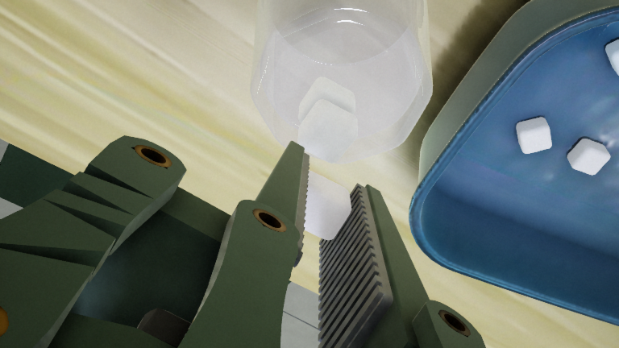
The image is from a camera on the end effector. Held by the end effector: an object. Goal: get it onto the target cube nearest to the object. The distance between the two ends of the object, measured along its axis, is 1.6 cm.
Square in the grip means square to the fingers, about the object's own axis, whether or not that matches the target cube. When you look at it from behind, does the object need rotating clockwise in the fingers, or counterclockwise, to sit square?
clockwise
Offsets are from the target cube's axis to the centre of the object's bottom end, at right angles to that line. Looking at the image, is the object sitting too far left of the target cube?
Yes
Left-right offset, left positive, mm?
1.9 mm
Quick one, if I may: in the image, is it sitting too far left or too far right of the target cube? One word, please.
left
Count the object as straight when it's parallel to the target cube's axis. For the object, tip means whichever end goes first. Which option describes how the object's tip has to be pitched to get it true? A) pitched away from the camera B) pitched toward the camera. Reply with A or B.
B
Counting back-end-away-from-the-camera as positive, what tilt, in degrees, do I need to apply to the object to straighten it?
23 degrees
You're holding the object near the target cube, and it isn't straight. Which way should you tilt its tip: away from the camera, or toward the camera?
toward
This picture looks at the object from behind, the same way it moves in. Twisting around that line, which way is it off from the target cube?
Counterclockwise.
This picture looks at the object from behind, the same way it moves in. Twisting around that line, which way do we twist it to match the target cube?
Clockwise.
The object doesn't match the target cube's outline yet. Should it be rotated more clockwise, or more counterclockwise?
It should be rotated more clockwise.
